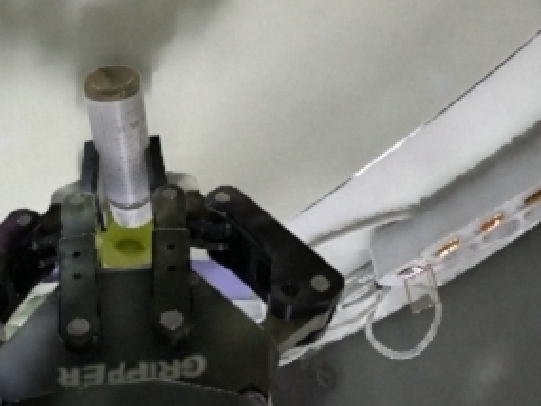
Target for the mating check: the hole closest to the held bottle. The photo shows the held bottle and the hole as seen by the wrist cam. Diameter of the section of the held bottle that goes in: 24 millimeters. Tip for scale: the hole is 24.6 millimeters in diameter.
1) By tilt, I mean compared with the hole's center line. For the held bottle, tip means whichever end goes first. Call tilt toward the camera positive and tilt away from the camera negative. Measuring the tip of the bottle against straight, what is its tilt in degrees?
+13°

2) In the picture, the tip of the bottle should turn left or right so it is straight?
left

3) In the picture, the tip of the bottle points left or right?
right

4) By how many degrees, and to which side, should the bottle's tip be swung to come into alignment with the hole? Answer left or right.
9 degrees, left
